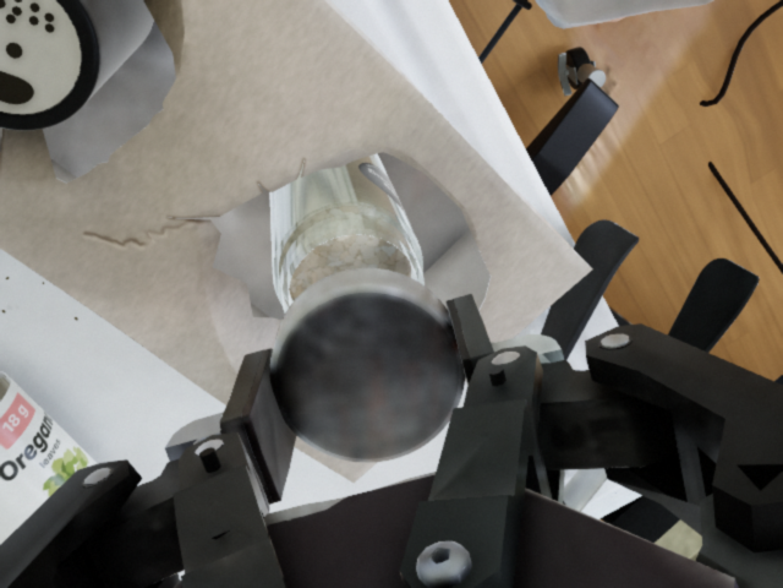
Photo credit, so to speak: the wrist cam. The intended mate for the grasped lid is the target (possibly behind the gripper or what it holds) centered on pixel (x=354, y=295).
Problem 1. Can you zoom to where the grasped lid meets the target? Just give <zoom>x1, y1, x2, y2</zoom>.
<zoom>250, 210, 560, 520</zoom>
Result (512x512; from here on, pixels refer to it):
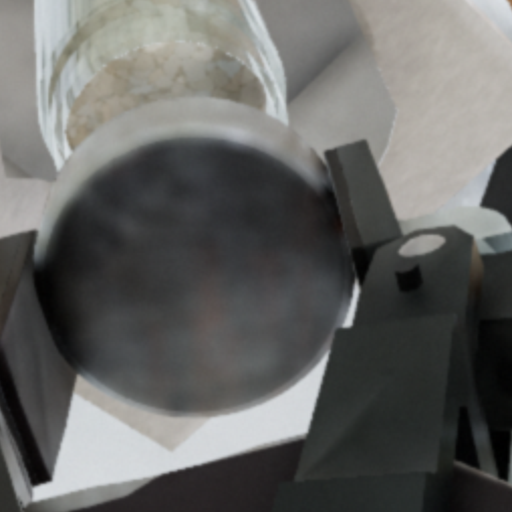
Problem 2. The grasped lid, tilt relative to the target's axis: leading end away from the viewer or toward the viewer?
Away
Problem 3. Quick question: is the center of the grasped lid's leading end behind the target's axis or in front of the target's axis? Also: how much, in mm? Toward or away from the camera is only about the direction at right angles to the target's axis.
2.9 mm behind
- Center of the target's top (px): (172, 142)
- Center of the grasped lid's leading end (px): (194, 241)
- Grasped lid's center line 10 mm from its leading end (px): (194, 271)
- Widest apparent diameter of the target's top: 238 px
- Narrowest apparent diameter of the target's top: 208 px
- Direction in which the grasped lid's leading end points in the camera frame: [-0.04, -0.33, 0.94]
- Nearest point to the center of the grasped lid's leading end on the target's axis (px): (192, 225)
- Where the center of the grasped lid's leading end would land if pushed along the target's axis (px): (174, 157)
